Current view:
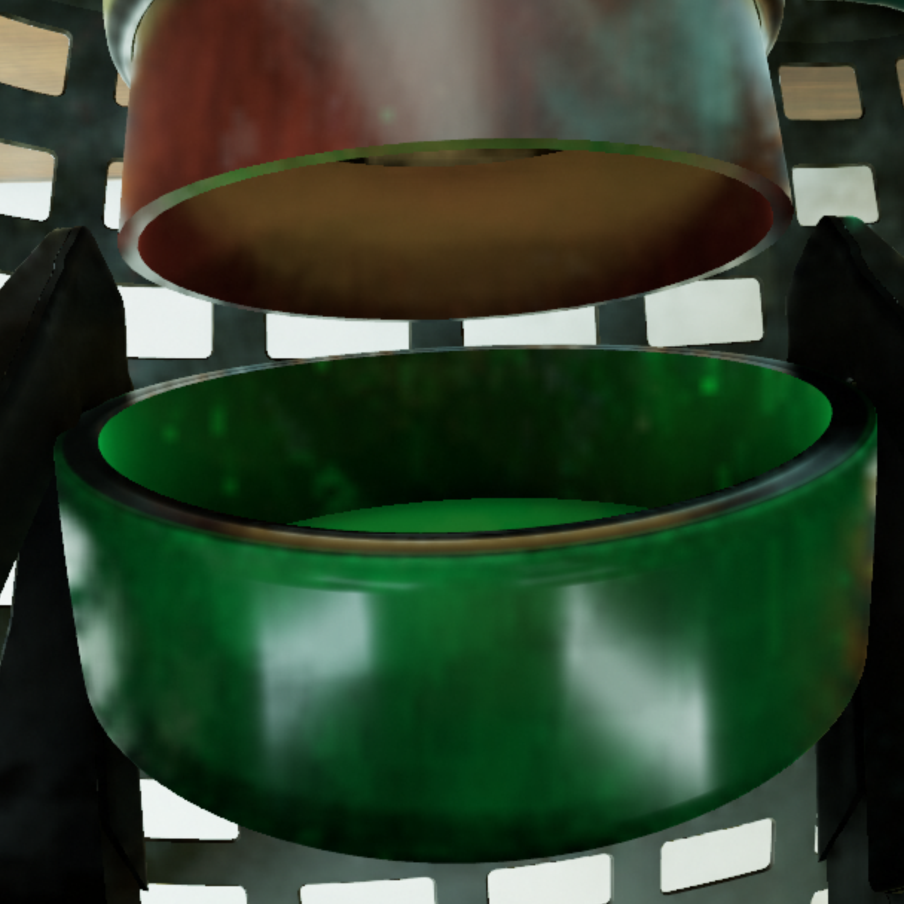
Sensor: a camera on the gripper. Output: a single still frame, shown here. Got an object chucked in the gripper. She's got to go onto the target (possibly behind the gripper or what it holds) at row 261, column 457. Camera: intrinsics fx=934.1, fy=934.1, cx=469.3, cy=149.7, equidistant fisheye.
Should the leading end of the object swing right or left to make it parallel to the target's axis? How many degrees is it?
0 degrees

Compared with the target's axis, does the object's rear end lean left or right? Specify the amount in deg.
0 degrees

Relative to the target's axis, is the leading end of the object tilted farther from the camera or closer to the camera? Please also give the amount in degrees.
18 degrees closer

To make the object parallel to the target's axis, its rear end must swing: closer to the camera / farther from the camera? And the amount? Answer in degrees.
18 degrees closer

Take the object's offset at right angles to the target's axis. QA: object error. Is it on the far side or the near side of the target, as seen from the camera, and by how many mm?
Near side, 2.4 mm

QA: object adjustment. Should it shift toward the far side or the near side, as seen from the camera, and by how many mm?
Far side, 2.4 mm

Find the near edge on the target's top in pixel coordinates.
(451, 138)

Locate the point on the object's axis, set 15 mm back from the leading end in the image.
(471, 573)

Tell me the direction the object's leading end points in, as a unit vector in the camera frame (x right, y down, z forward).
[-0.04, -1.00, 0.05]

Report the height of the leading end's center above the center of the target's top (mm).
13.2

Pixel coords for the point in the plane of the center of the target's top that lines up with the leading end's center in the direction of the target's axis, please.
(456, 254)

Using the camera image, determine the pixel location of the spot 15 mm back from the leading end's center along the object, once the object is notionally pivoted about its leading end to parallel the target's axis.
(473, 586)

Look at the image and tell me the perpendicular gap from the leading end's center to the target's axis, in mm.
2.4
